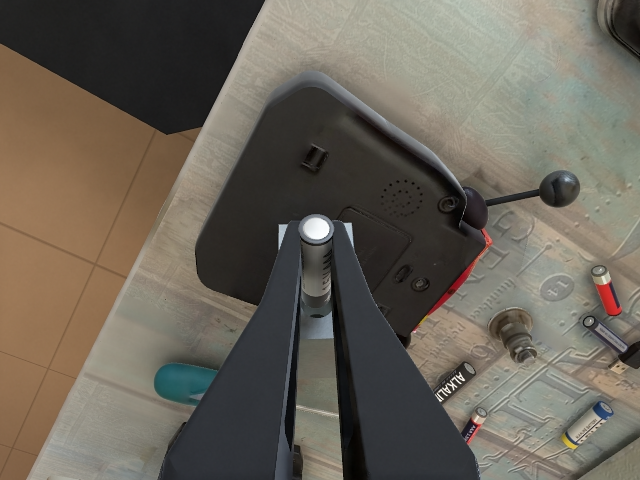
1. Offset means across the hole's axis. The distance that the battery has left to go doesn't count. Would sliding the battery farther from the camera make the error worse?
No
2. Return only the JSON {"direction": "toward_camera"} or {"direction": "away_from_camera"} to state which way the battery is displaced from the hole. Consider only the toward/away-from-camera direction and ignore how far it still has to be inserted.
{"direction": "toward_camera"}
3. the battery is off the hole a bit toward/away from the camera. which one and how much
toward, 2.5 mm
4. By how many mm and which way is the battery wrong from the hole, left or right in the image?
0.6 mm left
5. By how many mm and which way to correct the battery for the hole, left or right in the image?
0.6 mm right
